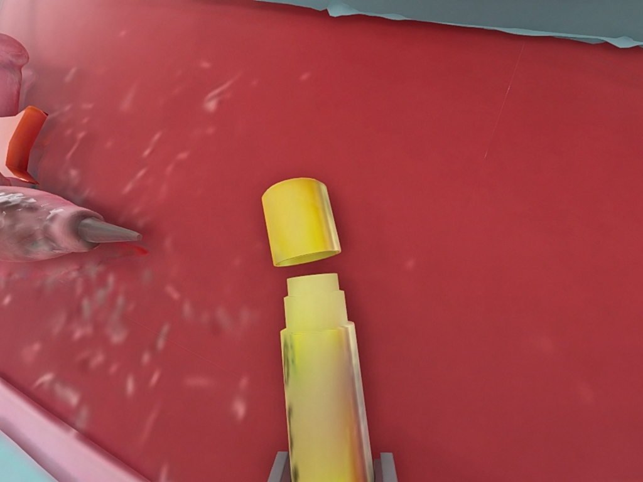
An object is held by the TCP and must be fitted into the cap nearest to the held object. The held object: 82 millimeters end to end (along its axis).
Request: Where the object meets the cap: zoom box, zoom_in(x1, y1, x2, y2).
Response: zoom_in(130, 102, 510, 482)
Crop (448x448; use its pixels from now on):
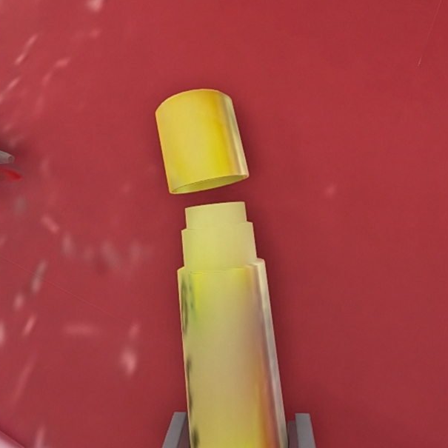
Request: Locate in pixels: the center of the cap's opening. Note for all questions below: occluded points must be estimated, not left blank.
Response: (209, 184)
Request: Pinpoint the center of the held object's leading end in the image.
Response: (215, 205)
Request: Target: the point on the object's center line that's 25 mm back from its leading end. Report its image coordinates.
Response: (224, 297)
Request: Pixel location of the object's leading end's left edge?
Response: (185, 208)
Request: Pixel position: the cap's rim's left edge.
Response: (174, 191)
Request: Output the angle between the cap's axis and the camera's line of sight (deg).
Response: 83
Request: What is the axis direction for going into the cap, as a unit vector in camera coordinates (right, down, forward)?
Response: [-0.21, -0.96, 0.18]
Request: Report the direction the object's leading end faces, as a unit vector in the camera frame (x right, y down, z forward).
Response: [-0.11, -0.98, 0.19]
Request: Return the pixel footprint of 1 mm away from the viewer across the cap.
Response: 0.4
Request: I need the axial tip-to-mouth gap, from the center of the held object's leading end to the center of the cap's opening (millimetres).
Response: 6.6
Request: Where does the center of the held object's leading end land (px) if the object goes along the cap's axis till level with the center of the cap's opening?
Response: (210, 183)
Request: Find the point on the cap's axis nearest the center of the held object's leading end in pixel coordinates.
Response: (214, 206)
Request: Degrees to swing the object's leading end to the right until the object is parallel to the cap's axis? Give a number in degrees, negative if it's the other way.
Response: -6
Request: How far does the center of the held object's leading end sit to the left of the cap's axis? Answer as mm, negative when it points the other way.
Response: -0.2
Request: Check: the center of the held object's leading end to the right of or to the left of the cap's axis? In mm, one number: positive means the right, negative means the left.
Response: +0.2
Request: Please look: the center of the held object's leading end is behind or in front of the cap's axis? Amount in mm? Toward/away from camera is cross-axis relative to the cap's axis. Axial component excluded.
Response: Can't tell exactly from this view: somewhere between 8.0 mm in front and 3.0 mm behind. A closer look or another angle would help.
